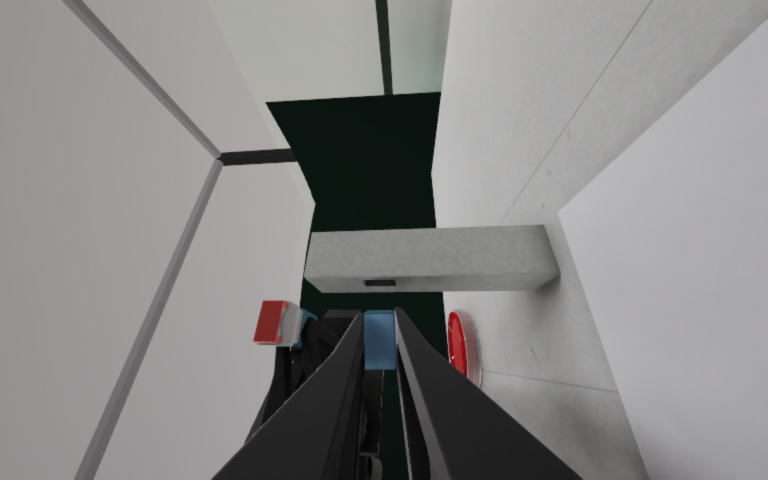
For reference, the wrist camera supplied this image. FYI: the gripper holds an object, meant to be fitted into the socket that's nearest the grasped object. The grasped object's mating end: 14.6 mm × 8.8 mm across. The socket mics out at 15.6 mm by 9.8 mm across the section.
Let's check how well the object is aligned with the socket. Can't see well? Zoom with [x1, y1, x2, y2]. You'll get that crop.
[310, 270, 430, 390]
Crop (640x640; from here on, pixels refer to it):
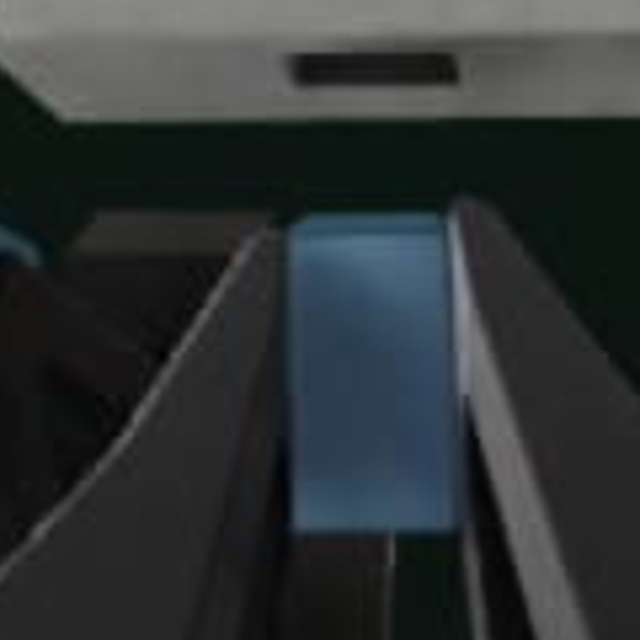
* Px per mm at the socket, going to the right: 11.1
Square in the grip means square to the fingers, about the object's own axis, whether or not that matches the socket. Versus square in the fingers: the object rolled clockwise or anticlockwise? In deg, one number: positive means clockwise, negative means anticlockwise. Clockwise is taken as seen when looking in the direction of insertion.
-6
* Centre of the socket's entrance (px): (371, 70)
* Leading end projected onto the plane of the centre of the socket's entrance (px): (372, 69)
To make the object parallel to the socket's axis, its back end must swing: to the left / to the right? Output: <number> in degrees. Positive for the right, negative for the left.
-3
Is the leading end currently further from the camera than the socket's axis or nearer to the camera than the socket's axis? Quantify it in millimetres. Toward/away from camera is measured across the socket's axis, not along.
0.3 mm nearer
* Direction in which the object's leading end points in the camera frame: [-0.03, -0.98, 0.20]
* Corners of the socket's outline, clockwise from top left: (276, 53), (454, 51), (460, 85), (295, 87)
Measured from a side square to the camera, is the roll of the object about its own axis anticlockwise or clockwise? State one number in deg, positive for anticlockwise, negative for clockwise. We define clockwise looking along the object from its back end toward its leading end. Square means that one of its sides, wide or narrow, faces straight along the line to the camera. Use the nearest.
6
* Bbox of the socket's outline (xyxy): [276, 51, 460, 87]
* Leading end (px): (368, 219)
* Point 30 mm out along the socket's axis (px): (361, 436)
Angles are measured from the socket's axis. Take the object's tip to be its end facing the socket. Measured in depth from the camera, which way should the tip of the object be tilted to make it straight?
Away from the camera
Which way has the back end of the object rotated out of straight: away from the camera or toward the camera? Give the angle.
Away from the camera, 17°
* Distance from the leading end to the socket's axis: 0.3 mm
